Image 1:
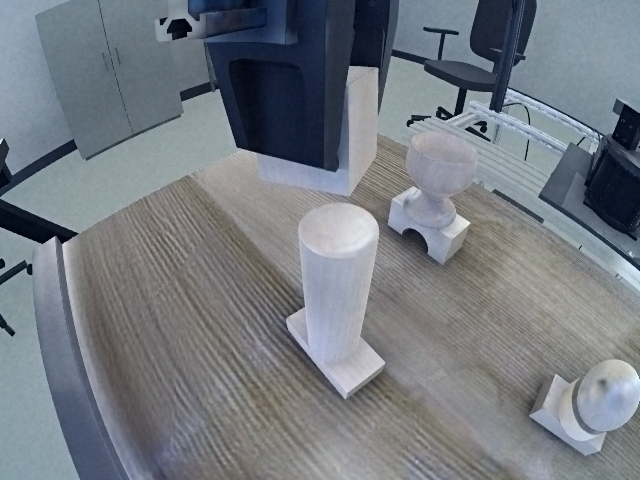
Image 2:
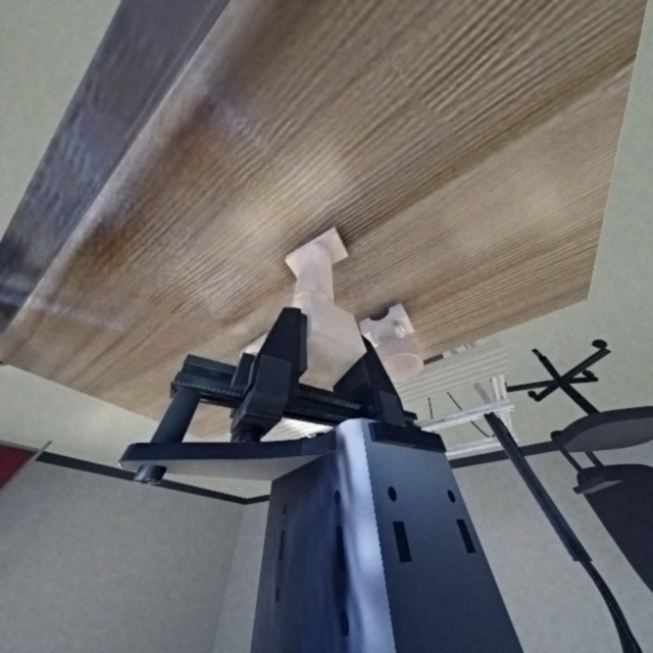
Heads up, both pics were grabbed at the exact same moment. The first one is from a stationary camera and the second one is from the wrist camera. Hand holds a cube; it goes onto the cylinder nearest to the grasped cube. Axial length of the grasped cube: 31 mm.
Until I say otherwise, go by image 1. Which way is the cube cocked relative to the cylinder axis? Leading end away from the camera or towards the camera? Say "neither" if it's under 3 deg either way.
towards
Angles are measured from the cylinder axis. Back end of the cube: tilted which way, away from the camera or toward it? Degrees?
Away from the camera, 5.3°
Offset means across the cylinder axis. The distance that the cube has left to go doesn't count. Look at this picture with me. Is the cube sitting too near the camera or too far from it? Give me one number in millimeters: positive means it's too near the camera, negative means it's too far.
-4.2 mm
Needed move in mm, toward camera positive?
4.2 mm
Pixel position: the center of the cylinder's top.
(338,226)
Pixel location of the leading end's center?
(321,166)
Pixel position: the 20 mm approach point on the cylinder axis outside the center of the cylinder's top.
(340,181)
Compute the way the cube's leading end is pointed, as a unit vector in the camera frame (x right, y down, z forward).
[0.05, 0.76, 0.65]
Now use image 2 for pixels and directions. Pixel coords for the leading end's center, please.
(319,322)
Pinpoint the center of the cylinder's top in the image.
(312,308)
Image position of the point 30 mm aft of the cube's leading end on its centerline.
(324,360)
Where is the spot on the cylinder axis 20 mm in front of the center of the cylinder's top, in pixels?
(311,326)
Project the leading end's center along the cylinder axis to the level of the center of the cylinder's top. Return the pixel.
(320,301)
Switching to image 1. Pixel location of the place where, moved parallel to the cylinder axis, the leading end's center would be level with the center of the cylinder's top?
(322,218)
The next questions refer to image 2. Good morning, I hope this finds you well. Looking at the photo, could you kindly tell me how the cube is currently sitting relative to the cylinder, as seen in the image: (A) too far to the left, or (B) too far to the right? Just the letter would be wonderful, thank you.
B
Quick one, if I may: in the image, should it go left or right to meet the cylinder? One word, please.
left
